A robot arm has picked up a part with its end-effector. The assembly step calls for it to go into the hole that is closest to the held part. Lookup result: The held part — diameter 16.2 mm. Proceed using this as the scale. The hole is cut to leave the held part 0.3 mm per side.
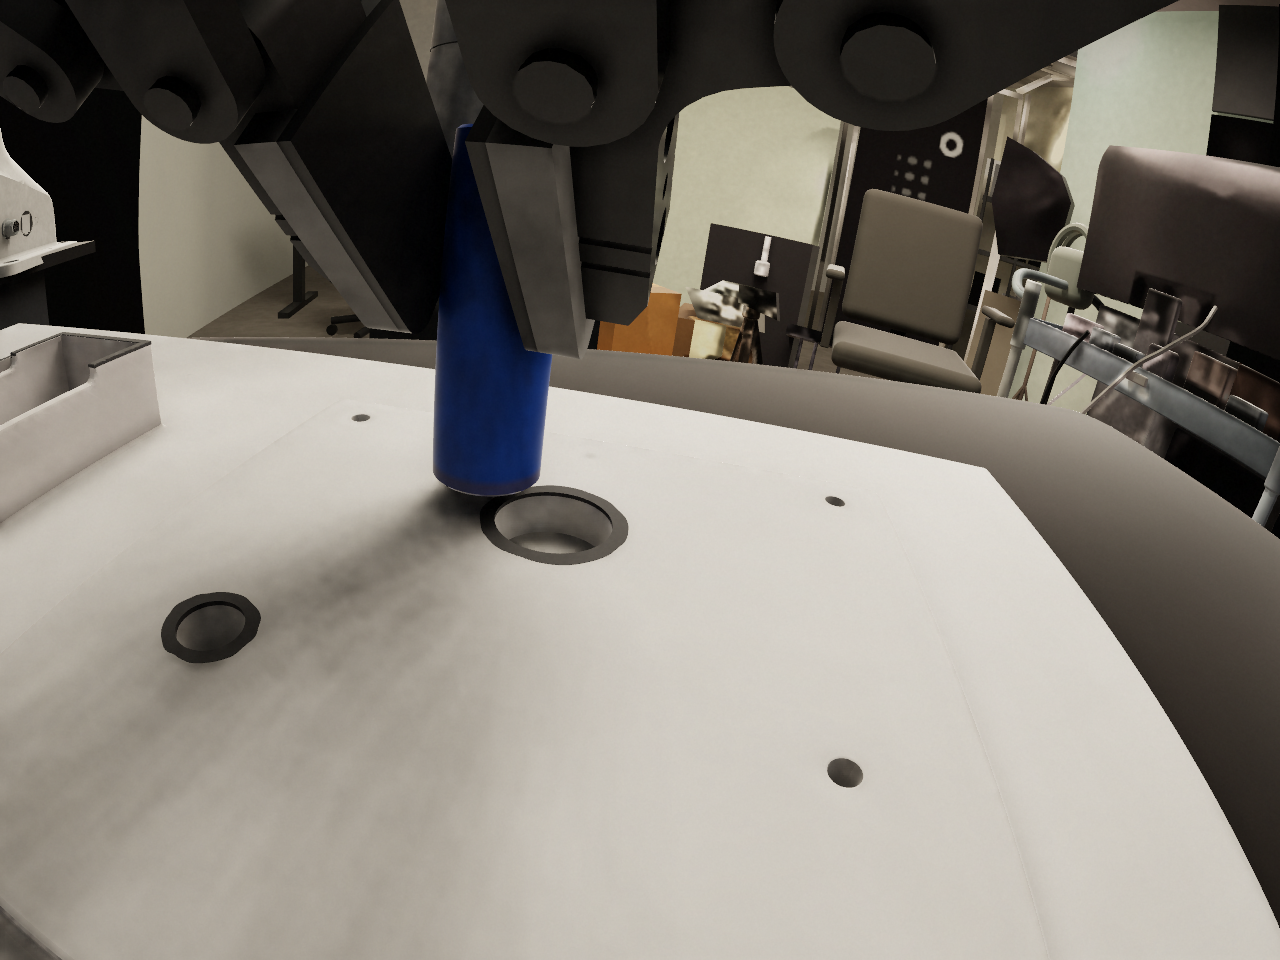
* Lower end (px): [486, 472]
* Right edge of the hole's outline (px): [612, 523]
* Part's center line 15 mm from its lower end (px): [492, 376]
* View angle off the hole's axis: 59°
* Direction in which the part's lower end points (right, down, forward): [-0.15, 0.89, 0.42]
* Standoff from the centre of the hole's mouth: 3.8 mm
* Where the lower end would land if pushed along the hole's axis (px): [485, 494]
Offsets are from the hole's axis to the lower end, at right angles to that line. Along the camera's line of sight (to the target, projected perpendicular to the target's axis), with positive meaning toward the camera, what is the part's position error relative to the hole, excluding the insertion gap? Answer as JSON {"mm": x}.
{"mm": -6.5}
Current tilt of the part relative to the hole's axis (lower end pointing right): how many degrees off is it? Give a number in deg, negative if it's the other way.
-1
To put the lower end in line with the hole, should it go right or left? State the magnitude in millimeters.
Right, 10.3 mm
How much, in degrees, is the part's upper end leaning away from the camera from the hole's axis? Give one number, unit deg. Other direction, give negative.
1
